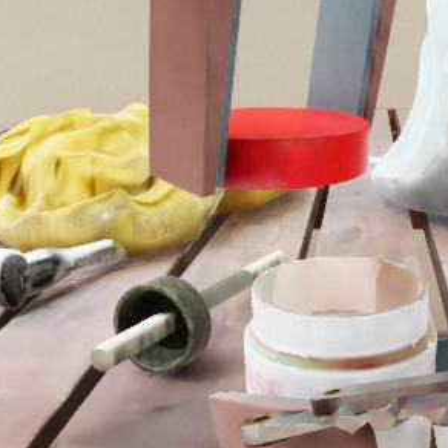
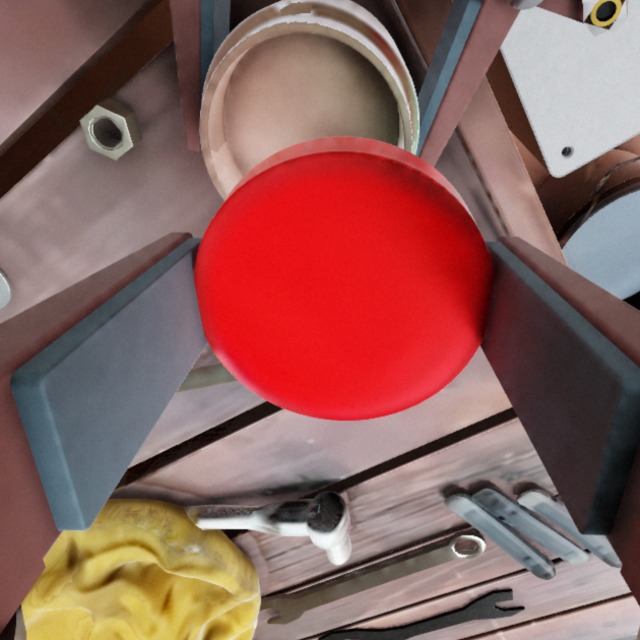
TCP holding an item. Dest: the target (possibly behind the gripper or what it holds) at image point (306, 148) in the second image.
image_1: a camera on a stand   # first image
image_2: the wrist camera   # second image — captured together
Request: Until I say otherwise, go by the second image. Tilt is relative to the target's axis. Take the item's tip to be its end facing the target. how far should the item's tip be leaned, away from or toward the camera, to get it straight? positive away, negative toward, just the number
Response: -3°
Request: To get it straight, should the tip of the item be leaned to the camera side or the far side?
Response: Lean it 3° to the camera side.
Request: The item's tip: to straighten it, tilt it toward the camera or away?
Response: Toward, by 3°.
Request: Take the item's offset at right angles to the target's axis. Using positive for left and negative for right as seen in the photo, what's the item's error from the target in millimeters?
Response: -12.2 mm
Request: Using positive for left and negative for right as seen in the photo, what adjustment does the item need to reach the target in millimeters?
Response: +12.2 mm
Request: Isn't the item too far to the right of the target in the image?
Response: Yes
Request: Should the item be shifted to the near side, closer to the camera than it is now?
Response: Yes
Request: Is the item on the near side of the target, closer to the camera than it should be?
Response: No
